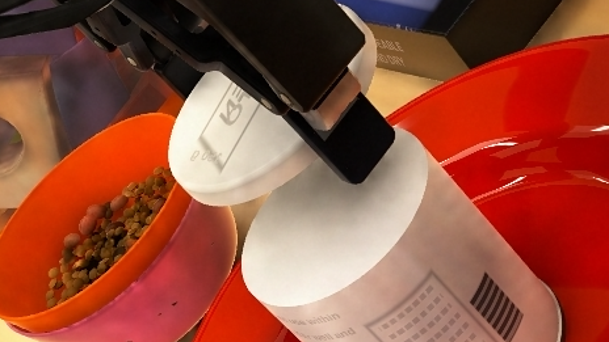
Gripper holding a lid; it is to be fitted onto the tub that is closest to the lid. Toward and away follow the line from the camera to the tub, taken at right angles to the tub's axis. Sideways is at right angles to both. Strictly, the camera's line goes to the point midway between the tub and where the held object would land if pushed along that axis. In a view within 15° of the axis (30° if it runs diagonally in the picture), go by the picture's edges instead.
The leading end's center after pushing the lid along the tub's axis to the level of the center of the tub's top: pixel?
(328, 165)
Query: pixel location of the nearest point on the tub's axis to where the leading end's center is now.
(277, 156)
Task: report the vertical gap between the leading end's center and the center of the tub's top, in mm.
29
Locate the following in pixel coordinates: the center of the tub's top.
(331, 213)
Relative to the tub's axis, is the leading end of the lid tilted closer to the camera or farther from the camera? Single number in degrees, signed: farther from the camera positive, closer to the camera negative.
1
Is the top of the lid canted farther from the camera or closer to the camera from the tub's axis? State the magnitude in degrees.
1° closer
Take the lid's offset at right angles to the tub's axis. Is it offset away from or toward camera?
Away
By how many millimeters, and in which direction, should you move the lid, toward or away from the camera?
22 mm toward the camera
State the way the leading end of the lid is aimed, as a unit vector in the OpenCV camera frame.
[0.64, 0.58, 0.50]
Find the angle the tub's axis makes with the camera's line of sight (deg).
57
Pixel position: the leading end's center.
(276, 109)
